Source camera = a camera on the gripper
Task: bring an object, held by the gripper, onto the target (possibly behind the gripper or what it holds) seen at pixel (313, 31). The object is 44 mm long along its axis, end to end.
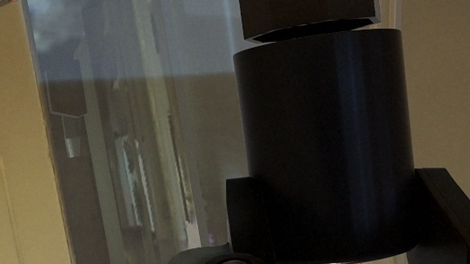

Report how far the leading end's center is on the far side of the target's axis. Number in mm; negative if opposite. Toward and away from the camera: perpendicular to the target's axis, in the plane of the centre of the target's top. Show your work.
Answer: Leading end at (315, 44), target at (313, 31)
Gap along the axis ≈ 2.9 mm
Pushed straight on, it lands at (313, 29)
Its miss has a component of 1.1 px towards the camera
Scale that way ≈ 0.55 px/mm
Offset = 1.1 / 0.55 = 2.0 mm
Final answer: -2.0
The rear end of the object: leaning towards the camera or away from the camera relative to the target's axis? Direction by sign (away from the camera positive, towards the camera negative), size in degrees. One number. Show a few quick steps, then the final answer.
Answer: If it were straight, the object would be seen about 85° from end-on
It's seen about 84° from end-on
Its rear end leans 85 - 84 = 1° towards the camera, so its leading end points away from the camera
Final answer: -1
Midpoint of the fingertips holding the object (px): (331, 216)
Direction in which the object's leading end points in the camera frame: [-0.13, -0.99, -0.11]
